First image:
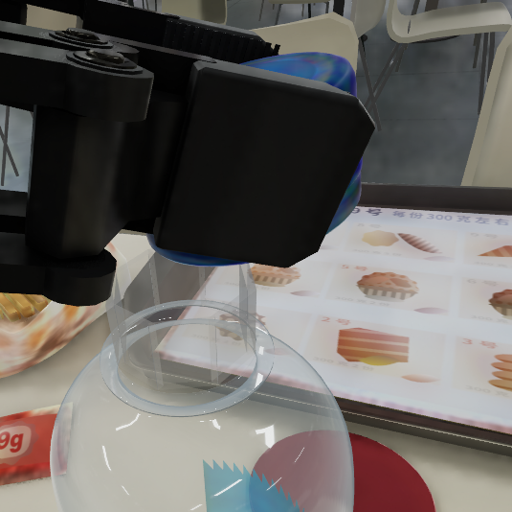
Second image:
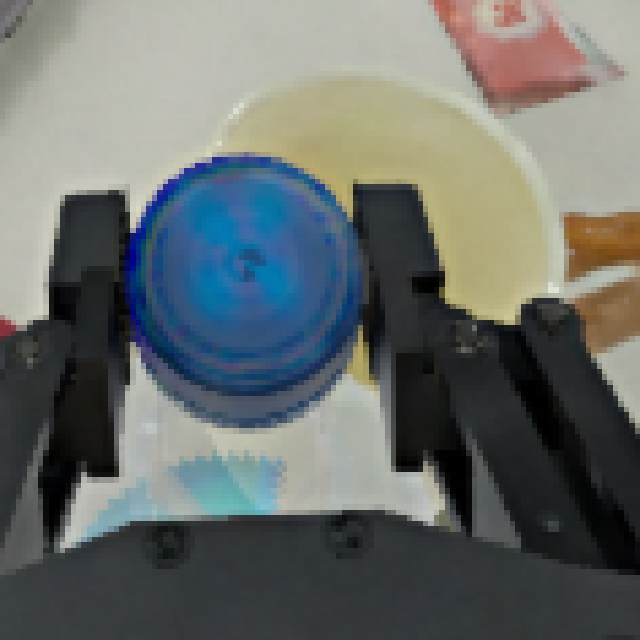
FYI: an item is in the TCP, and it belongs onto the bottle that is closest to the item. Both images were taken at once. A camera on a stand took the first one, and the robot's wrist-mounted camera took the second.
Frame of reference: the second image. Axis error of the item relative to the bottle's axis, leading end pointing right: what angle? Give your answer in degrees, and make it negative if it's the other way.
+1.1
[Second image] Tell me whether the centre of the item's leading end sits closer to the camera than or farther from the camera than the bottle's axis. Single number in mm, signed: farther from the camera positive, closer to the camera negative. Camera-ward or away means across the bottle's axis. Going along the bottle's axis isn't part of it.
+11.4
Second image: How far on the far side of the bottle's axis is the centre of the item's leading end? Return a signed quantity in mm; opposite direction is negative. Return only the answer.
+11.4
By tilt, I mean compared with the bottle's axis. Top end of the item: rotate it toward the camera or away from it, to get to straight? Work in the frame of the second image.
Away
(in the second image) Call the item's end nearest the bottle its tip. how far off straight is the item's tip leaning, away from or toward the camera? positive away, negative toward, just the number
+8.7°
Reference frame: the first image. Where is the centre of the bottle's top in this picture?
(177,281)
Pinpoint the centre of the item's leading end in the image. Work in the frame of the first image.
(247,211)
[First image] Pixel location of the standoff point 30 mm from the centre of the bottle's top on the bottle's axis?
(159,87)
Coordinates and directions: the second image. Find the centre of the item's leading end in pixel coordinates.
(244,307)
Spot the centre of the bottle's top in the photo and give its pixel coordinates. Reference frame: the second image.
(243,428)
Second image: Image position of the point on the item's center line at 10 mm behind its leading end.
(244,282)
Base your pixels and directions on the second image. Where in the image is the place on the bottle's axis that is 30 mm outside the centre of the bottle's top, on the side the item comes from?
(251,321)
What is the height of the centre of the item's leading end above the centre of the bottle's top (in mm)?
10.9
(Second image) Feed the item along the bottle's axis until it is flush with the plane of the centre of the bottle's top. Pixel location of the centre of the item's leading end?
(242,345)
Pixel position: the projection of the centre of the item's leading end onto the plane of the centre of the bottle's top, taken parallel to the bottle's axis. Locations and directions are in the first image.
(246,272)
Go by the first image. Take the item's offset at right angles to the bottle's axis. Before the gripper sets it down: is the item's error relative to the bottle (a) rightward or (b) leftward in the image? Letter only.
a
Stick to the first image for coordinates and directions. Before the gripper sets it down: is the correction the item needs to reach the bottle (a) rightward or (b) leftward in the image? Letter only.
b
